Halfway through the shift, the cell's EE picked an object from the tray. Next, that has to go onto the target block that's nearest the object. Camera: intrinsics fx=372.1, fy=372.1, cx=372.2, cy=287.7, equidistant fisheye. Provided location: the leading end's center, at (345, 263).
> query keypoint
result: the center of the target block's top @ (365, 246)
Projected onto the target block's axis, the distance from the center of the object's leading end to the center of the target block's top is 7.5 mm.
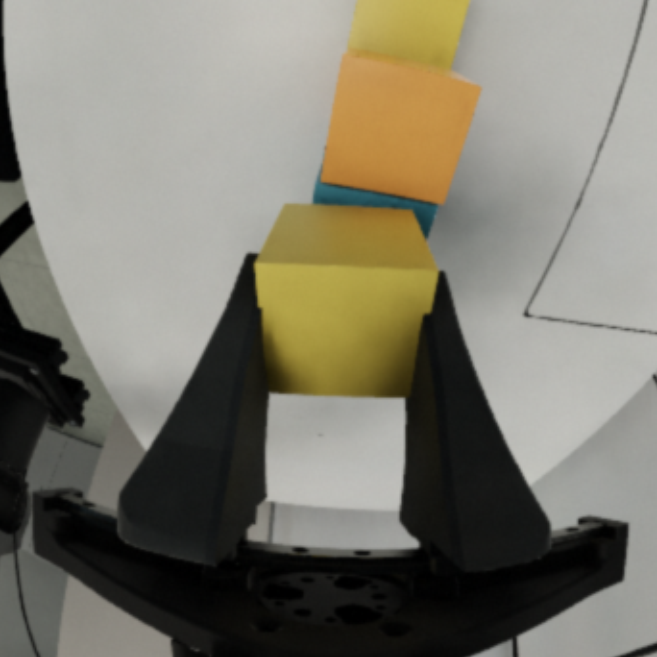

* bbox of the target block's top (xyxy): [301, 182, 439, 298]
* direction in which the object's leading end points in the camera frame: [-0.05, -0.52, 0.85]
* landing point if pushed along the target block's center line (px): (346, 250)
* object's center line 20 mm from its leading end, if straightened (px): (341, 304)

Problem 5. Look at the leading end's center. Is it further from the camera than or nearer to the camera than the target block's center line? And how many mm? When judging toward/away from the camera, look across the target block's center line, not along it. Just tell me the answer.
2.1 mm further

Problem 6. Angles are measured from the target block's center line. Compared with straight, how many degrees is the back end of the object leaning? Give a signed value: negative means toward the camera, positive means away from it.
-9°

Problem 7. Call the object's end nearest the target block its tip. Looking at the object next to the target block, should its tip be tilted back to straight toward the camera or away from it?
Its tip should be tilted back toward the camera.

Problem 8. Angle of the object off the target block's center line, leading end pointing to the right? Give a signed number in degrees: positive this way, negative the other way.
-2

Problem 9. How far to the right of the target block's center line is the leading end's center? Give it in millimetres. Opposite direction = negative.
-6.5

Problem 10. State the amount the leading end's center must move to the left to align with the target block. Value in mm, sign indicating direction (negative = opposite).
-6.5

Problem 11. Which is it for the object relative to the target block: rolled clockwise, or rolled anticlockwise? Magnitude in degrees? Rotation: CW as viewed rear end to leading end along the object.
7° anticlockwise

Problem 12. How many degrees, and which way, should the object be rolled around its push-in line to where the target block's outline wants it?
7° clockwise.
